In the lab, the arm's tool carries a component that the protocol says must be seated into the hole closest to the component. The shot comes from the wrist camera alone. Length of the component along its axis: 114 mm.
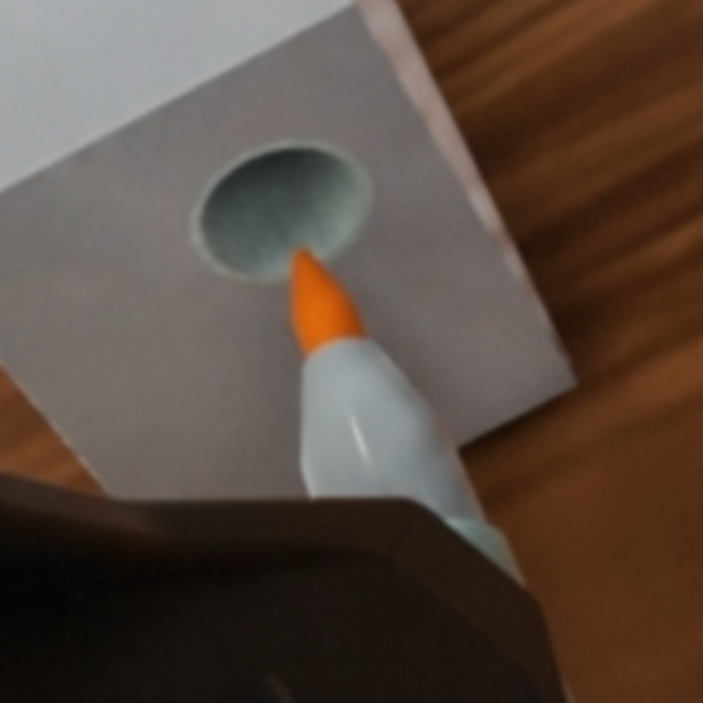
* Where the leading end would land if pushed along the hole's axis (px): (289, 225)
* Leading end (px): (298, 249)
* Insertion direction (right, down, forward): [-0.26, -0.57, 0.78]
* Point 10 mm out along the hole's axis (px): (320, 311)
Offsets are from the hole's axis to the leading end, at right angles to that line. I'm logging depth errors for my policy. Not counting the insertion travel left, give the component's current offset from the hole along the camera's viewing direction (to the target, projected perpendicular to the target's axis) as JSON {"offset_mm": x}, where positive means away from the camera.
{"offset_mm": 1.5}
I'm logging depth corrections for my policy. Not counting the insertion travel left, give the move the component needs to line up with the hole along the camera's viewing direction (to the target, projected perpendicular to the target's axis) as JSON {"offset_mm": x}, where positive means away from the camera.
{"offset_mm": -1.5}
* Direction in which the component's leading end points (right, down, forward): [-0.30, -0.72, 0.62]
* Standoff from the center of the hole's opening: 2.4 mm
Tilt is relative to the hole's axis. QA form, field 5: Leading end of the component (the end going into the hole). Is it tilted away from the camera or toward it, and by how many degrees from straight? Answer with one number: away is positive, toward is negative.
-12°
